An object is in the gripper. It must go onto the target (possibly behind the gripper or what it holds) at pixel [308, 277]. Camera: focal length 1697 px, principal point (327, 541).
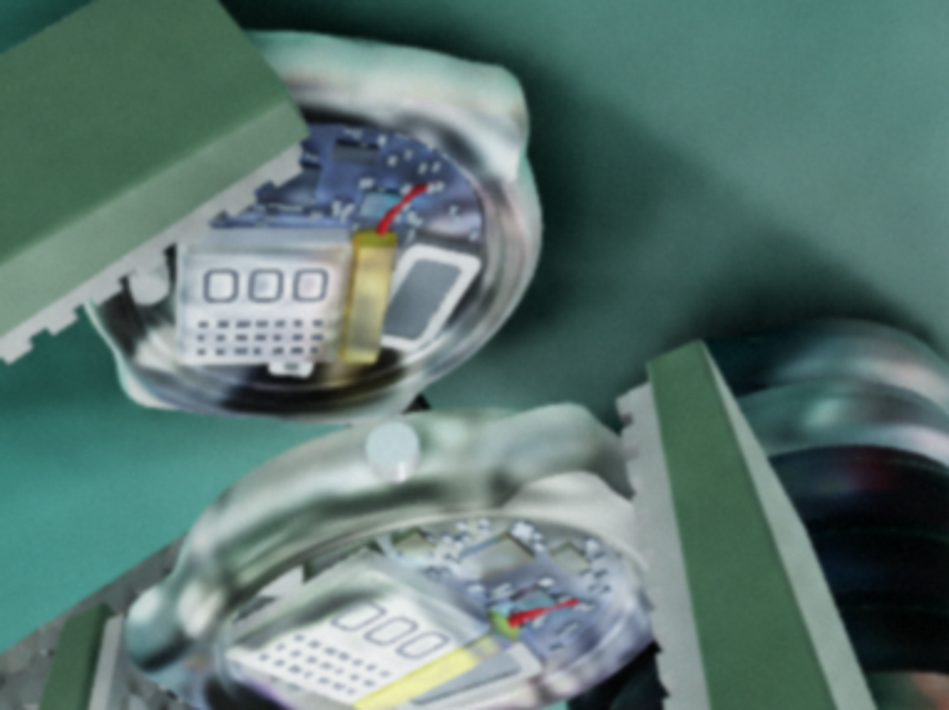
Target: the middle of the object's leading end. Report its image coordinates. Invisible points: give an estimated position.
(414, 547)

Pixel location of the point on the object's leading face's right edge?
(652, 506)

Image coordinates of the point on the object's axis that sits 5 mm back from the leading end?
(424, 595)

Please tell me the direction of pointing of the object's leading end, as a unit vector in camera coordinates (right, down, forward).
[-0.14, -0.84, 0.53]

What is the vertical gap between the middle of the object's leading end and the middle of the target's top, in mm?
28.4 mm

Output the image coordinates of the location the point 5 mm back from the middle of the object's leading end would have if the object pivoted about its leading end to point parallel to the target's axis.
(422, 593)

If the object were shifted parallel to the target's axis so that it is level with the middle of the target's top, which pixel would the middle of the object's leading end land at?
(378, 314)

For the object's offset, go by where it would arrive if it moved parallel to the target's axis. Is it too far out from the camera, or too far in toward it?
Too far out from the camera, 6.6 mm.

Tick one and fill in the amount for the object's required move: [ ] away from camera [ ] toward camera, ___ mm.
Toward camera, 6.6 mm

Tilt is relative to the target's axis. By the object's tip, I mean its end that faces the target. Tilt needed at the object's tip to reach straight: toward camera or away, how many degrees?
Away, 3°

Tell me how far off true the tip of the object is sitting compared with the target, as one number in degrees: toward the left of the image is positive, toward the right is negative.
2°

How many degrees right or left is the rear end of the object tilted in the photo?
2° right.
